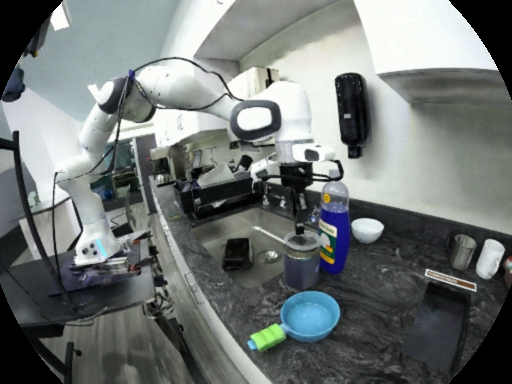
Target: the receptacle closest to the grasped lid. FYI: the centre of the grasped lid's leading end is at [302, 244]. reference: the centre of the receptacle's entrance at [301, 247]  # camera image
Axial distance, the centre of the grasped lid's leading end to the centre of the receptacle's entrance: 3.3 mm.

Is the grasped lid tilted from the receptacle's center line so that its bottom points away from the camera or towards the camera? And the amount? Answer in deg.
2° towards
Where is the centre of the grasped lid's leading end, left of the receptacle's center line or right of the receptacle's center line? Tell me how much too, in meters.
Can't tell exactly from this view: probably between 0.0070 m left and 0.0030 m right. I'd look again from closer, or from another side.
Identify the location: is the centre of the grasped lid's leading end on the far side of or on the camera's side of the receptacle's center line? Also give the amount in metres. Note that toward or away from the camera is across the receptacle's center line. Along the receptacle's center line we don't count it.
Unclear from this view: probably between 0.0070 m to the camera's side and 0.0120 m to the far side. I'd look again from closer, or from another side.
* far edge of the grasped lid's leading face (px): [302, 237]
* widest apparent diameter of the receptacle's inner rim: 35 px
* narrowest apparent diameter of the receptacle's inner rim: 19 px
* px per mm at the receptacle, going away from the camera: 0.2
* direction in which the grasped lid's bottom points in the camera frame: [0.05, 0.97, 0.24]
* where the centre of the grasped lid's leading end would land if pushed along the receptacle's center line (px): [302, 246]
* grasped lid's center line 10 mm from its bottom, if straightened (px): [302, 241]
